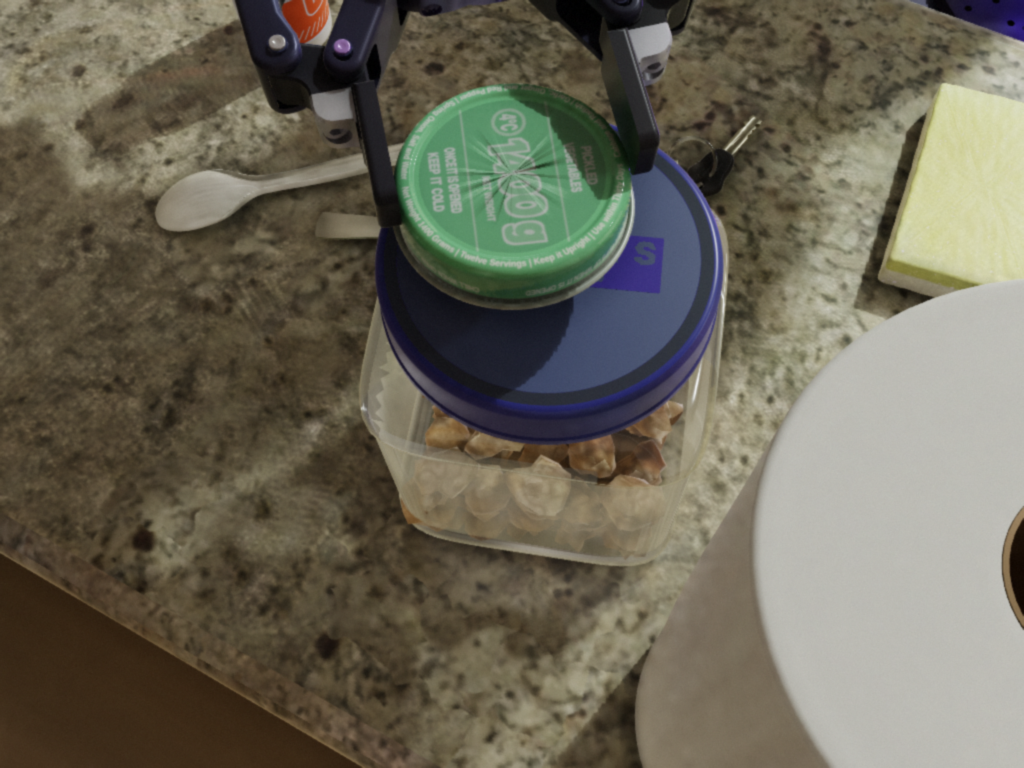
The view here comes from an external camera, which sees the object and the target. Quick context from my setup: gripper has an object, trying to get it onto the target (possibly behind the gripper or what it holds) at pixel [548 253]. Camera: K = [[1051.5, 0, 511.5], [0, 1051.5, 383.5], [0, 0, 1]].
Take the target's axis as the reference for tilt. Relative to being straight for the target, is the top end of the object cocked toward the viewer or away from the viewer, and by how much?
Away from the viewer, 2°
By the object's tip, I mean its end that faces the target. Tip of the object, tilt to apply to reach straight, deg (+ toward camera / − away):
-2°
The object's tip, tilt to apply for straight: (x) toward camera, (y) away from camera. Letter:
y
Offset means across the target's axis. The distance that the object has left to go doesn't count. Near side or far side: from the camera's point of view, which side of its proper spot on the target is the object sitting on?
Far side
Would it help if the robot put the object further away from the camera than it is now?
No
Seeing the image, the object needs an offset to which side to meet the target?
The right
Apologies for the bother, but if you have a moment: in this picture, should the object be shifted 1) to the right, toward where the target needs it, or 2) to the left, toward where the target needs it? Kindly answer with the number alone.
1
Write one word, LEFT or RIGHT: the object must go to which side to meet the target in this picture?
RIGHT
